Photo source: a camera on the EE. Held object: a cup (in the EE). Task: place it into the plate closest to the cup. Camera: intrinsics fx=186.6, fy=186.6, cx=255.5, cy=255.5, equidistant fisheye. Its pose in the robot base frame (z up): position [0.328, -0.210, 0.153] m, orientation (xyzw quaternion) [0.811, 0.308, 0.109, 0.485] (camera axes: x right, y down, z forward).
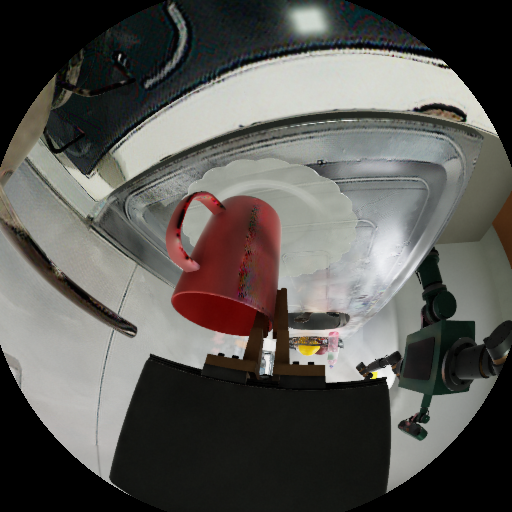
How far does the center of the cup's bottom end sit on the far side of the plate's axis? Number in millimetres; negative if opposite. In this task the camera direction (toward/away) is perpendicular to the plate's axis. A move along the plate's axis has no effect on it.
-32.4
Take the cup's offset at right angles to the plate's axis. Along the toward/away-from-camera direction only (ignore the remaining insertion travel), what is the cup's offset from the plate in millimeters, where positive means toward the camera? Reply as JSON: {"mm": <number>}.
{"mm": 32.4}
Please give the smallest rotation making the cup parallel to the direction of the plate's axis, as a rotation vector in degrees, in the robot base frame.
[7, 8, 0]
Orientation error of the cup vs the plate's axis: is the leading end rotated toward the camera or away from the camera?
Away
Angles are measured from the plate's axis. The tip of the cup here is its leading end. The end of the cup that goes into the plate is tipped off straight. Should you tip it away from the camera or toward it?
toward
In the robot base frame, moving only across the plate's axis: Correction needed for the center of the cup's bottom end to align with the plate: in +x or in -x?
+x
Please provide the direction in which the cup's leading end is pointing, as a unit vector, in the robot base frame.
[0.13, -0.13, -0.98]
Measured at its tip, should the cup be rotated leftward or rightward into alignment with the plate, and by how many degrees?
Leftward, 3°
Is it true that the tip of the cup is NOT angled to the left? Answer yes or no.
yes
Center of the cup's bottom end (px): (246, 223)
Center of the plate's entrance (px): (266, 239)
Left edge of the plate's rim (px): (187, 228)
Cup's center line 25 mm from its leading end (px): (241, 240)
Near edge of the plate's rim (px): (282, 168)
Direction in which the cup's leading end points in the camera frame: [0.15, -0.74, 0.65]
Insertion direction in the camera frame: [0.12, -0.85, 0.51]
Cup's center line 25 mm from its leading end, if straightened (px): (242, 243)
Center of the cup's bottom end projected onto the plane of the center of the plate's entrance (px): (247, 218)
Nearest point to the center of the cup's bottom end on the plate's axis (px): (265, 244)
